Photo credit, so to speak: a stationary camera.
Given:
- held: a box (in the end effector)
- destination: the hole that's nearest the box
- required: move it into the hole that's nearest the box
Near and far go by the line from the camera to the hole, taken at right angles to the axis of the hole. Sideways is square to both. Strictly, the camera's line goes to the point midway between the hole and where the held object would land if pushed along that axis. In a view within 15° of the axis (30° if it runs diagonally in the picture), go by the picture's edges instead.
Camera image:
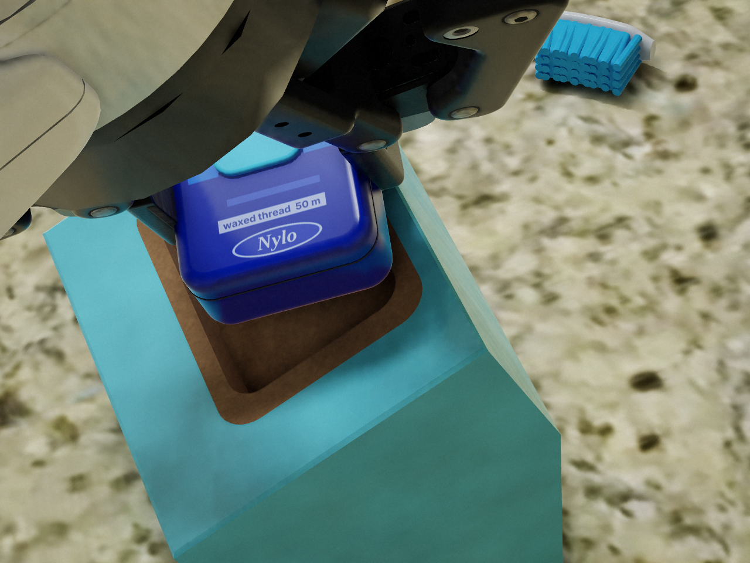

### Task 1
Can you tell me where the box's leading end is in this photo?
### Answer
(286, 187)
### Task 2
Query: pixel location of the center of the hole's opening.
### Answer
(273, 252)
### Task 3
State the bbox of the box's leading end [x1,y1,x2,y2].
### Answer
[181, 46, 398, 333]
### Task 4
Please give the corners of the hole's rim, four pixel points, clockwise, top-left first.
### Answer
(152, 215), (307, 109), (404, 293), (237, 404)
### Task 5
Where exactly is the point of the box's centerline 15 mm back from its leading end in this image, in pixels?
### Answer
(263, 151)
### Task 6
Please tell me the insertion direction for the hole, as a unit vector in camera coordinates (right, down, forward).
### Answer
[0.45, 0.50, 0.74]
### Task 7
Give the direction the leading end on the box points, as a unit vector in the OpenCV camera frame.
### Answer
[0.27, 0.44, 0.86]
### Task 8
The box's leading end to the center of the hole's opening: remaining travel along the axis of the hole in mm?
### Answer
11 mm
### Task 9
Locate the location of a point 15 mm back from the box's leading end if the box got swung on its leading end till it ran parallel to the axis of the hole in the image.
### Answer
(250, 146)
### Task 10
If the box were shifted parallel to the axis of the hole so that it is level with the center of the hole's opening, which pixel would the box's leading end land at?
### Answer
(312, 215)
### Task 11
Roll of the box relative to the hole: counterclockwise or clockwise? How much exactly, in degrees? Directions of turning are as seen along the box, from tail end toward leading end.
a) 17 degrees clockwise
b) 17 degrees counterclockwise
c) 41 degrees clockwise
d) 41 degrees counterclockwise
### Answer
a
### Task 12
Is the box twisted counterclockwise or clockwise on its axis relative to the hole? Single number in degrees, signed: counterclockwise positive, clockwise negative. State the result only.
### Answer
-17
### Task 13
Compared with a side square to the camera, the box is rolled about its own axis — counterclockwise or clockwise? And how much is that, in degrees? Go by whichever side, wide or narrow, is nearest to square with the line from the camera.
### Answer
Clockwise, 21 degrees
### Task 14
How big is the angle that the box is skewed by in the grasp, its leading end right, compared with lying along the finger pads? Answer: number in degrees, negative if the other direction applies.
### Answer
2
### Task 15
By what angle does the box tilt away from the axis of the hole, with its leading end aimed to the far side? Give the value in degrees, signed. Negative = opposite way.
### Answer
12
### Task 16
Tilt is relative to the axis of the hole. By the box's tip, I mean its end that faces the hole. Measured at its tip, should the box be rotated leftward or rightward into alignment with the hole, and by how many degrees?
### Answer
Rightward, 5°
